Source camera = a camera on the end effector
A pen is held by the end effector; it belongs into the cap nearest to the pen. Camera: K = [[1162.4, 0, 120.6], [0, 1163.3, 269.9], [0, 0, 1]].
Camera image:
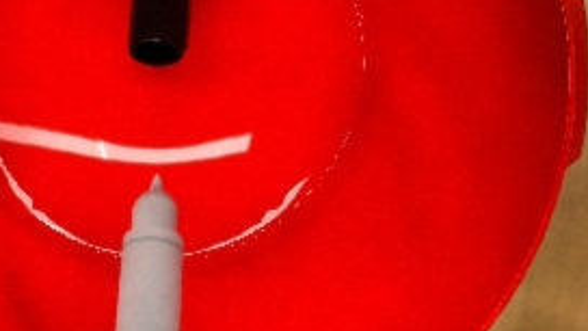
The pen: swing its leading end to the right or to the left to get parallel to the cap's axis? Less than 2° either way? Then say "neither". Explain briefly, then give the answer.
Leading end at (157, 175)
30 mm back along its center line: (148, 311)
If it were straight, that would be at (147, 321)
The difference has a component of 0.5 px to the right
At about 5.32 px/mm, that's 0.5 / 5.32 = 0.1 mm
Its back end leans asin(0.1 / 30) = 0° that way
Answer: neither
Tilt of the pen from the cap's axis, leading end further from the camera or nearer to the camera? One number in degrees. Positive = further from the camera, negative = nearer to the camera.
11
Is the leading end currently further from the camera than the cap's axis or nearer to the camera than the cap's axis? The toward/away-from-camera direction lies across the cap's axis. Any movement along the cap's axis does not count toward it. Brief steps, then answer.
Leading end at (157, 175), cap at (156, 53)
Gap along the axis ≈ 28.0 mm
Pushed straight in, it lands at (166, 48)
Its miss has a component of 6.0 px nearer to the camera
Scale that way ≈ 2.32 px/mm
Offset = 6.0 / 2.32 = 2.6 mm
Answer: nearer
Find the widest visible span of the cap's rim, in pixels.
49 px
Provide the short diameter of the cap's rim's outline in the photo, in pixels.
23 px
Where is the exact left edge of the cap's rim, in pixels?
(131, 52)
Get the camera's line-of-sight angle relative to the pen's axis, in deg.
57°
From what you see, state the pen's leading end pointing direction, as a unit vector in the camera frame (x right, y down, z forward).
[0.07, -0.88, 0.47]
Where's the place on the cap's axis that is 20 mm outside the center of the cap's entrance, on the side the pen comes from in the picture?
(149, 142)
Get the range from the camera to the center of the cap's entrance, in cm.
24.5 cm
